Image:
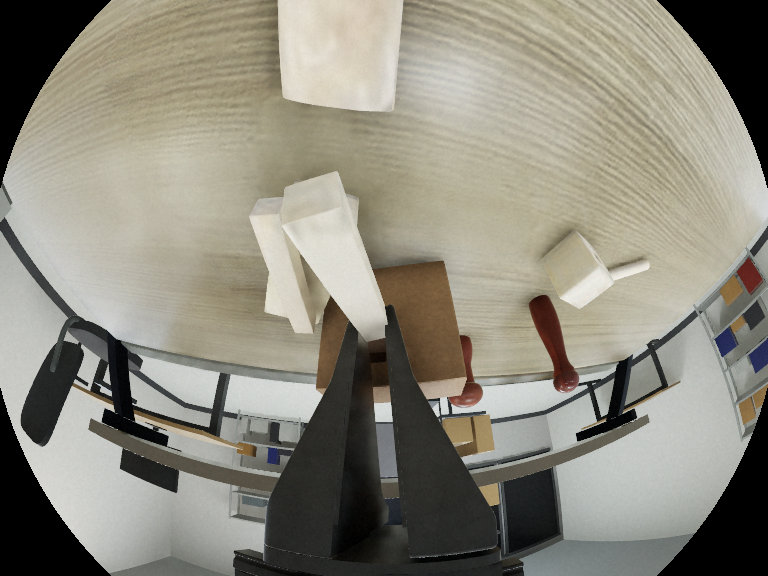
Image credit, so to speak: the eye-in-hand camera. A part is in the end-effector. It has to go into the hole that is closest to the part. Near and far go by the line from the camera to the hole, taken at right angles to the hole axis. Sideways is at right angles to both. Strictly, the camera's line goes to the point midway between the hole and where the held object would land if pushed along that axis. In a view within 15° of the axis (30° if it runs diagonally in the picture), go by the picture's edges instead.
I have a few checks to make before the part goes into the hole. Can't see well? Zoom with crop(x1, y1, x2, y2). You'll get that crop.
crop(320, 230, 490, 400)
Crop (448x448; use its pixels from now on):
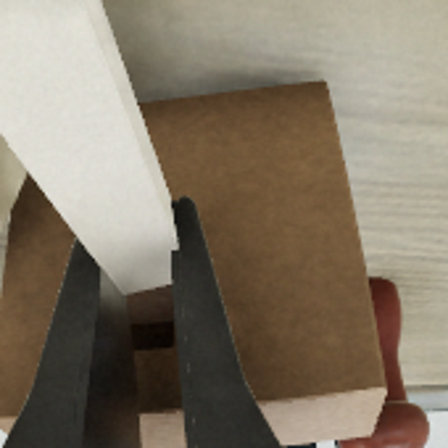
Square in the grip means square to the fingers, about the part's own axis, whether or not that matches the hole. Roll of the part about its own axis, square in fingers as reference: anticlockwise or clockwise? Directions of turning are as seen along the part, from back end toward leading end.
anticlockwise
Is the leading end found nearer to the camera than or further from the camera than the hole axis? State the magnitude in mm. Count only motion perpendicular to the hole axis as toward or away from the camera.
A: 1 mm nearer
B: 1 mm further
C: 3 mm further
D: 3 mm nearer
D
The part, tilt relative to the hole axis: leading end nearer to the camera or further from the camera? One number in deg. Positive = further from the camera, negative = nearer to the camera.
12
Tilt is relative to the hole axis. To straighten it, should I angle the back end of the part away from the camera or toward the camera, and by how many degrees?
Away from the camera, 12 degrees
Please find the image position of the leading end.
(150, 256)
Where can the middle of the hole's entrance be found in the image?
(133, 315)
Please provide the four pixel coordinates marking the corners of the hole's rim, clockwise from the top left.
(95, 284), (172, 277), (174, 347), (93, 353)
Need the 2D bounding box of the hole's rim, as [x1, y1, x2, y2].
[93, 277, 174, 353]
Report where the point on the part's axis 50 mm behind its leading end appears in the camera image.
(52, 68)
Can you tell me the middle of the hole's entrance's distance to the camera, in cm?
12.3 cm
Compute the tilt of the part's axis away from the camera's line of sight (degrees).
20°
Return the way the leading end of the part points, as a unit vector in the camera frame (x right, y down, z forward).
[0.14, 0.44, 0.89]
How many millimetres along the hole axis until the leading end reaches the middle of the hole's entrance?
20 mm
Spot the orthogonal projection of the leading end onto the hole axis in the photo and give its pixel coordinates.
(105, 257)
